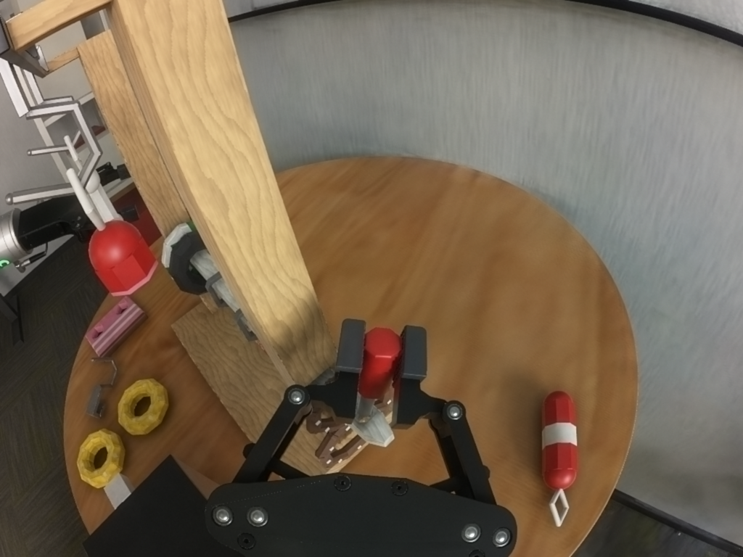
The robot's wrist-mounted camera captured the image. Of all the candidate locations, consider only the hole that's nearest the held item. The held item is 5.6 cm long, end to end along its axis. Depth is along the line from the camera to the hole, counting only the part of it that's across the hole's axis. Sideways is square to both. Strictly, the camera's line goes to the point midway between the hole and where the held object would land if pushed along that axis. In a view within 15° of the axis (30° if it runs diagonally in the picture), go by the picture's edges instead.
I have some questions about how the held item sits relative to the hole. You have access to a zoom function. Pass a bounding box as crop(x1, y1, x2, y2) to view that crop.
crop(300, 350, 400, 450)
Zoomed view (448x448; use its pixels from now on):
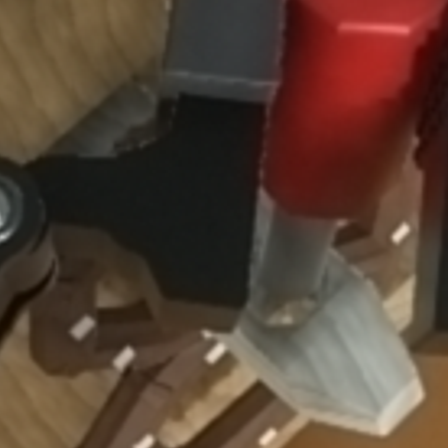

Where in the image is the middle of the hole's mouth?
[281, 286]

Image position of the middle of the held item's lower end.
[283, 290]

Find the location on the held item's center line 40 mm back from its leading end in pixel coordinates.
[343, 76]

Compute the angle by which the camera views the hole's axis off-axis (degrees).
27°

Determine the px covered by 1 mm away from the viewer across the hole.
8.8

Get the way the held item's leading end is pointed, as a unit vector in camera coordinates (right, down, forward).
[-0.14, 0.72, 0.68]

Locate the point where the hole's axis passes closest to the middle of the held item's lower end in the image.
[279, 281]

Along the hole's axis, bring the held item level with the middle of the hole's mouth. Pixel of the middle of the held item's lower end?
[285, 296]

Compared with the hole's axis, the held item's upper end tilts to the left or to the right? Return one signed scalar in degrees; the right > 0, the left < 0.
16

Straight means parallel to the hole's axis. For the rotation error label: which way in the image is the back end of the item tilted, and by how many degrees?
Right, 16°

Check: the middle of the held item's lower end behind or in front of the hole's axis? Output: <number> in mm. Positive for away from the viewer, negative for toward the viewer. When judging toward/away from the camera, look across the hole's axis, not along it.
-1.2
